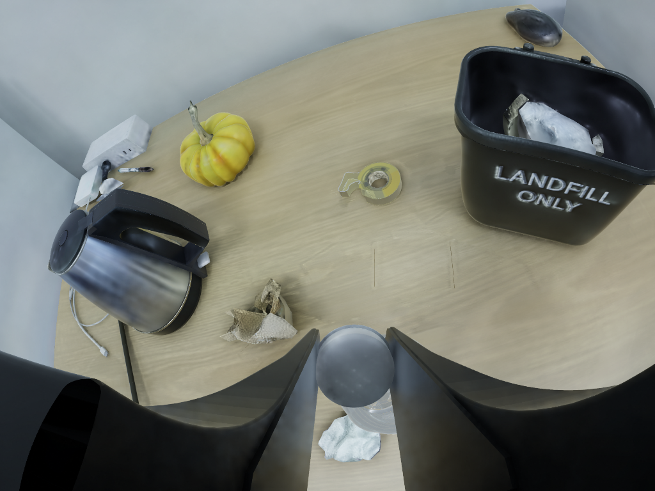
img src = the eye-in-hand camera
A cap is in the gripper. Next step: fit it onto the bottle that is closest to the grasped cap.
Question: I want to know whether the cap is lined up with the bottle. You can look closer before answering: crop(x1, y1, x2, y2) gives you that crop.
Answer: crop(310, 310, 460, 460)
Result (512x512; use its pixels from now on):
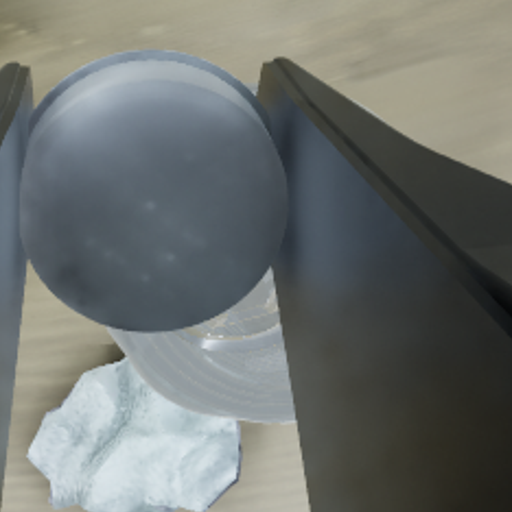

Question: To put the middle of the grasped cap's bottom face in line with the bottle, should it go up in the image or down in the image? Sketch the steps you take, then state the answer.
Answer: Leading end at [148, 179], bottle at [223, 252]
Gap along the axis ≈ 39.3 mm
Pushed straight on, it lands at [211, 198]
Its miss has a component of 54.6 px up in the image
Scale that way ≈ 7.03 px/mm
Offset = 54.6 / 7.03 = 7.8 mm
=> down

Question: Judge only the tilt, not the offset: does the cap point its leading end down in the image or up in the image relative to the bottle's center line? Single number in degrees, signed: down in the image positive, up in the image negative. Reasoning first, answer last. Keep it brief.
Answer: Leading end at [148, 179]
10 mm back along its center line: [153, 207]
If it were straight, that would be at [126, 172]
The difference has a component of 34.9 px down in the image
At about 9.97 px/mm, that's 34.9 / 9.97 = 3.5 mm
Its tail end leans asin(3.5 / 10) = 20° that way, so its leading end points up in the image
=> -20

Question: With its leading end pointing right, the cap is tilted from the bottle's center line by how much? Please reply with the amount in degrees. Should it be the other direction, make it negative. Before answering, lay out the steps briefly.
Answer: Leading end at [148, 179]
10 mm back along its center line: [153, 207]
If it were straight, that would be at [126, 172]
The difference has a component of 24.3 px right
At about 9.98 px/mm, that's 24.3 / 9.98 = 2.4 mm
Its tail end leans asin(2.4 / 10) = 14° that way, so its leading end points left
=> -14
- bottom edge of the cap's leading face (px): [148, 302]
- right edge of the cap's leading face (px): [282, 162]
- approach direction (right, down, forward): [0.30, 0.40, 0.87]
